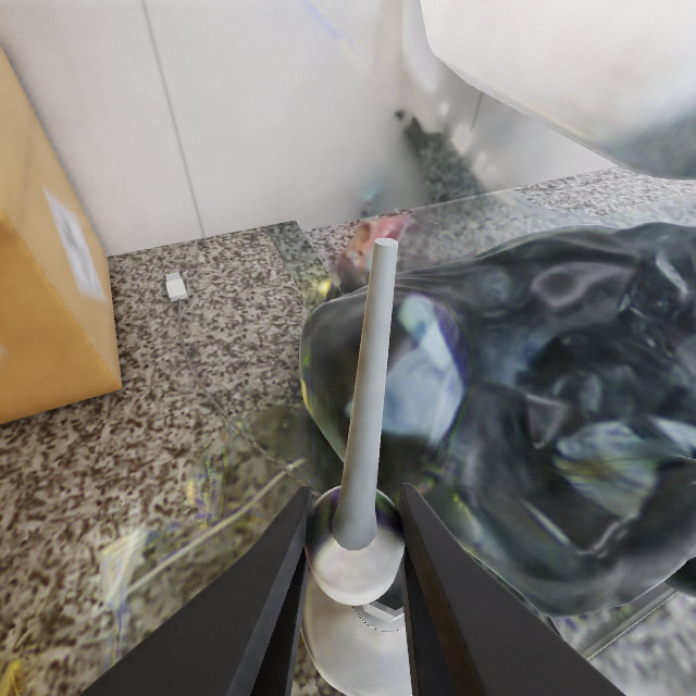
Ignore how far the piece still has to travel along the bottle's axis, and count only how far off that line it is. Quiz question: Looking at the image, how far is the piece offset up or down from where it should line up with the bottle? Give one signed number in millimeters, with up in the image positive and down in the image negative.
+4 mm

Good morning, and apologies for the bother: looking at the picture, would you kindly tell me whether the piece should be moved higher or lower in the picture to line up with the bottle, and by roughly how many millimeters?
Lower, by 4 mm

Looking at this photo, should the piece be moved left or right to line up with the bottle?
It should be moved right.

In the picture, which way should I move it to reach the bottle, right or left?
right

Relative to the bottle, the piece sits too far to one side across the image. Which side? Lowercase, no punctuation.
left

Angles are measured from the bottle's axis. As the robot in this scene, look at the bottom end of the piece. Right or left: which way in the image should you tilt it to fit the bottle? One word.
left

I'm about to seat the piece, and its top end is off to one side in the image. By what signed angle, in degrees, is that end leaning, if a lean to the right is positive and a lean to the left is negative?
-3.9°

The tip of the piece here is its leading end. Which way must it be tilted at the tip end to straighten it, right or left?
left
